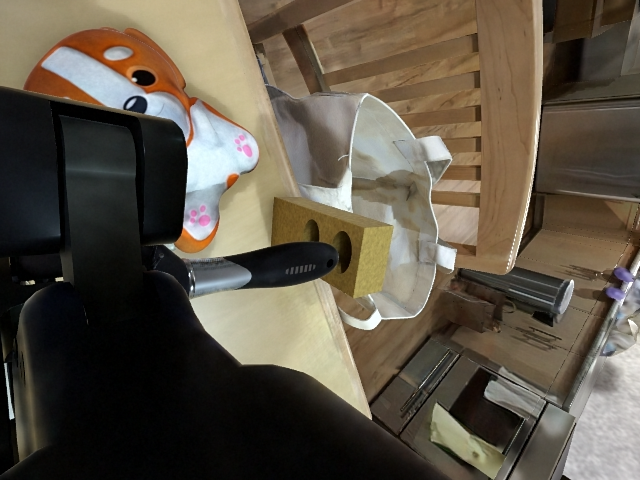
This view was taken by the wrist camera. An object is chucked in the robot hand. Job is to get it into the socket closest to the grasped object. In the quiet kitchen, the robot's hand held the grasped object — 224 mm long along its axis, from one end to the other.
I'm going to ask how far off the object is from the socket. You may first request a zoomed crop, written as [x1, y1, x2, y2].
[220, 170, 400, 350]
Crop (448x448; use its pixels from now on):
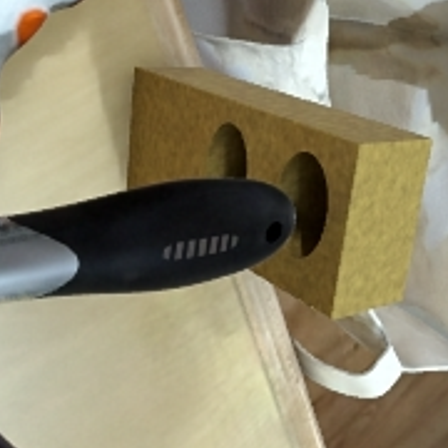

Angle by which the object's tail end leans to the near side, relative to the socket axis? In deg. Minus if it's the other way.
2

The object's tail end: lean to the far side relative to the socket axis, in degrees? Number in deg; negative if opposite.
-2

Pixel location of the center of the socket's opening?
(300, 205)

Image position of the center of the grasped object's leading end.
(292, 218)

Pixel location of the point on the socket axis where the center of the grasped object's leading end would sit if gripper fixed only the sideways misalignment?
(285, 207)

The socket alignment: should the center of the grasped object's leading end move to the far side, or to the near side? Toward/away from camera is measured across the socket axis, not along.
far side

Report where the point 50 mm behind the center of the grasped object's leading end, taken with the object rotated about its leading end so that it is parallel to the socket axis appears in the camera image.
(150, 239)

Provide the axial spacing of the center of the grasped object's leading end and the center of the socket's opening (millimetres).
6.1 mm

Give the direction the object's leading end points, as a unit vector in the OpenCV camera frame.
[0.75, -0.08, 0.65]

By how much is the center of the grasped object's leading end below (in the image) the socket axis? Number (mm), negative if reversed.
3.3

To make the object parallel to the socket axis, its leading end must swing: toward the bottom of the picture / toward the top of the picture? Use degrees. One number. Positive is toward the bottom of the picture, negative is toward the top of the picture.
0

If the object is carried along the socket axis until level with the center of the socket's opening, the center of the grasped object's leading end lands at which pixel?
(306, 215)
